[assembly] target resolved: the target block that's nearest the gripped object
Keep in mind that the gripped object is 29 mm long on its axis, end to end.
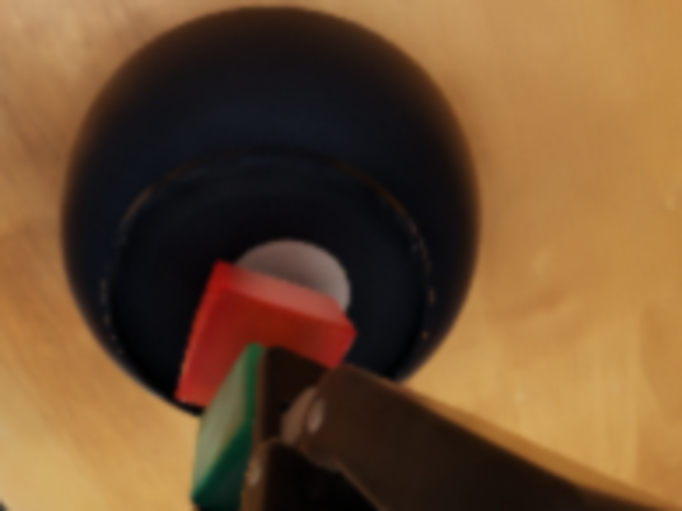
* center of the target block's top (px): (262, 369)
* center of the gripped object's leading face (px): (271, 402)
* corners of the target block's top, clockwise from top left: (216, 290), (357, 334), (300, 435), (174, 400)
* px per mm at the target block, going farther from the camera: 2.8
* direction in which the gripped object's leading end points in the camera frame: [-0.02, -0.34, 0.94]
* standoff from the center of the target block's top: 15.7 mm
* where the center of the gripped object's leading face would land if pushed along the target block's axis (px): (272, 363)
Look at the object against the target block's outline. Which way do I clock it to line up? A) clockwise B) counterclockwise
B
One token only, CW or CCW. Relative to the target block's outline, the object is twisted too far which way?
CW
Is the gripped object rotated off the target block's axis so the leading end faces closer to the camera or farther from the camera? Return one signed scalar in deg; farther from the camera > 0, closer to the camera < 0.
4
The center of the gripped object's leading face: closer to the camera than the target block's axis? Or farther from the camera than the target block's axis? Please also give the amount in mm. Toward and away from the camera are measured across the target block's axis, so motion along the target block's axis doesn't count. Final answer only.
2.5 mm closer
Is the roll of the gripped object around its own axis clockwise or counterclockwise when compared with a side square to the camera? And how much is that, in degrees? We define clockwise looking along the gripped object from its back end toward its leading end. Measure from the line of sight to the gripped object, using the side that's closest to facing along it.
31° clockwise
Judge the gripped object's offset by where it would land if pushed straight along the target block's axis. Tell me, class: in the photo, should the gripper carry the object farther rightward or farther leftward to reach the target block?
It should carry it farther leftward.
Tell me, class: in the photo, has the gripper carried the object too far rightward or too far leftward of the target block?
It has carried it too far rightward.
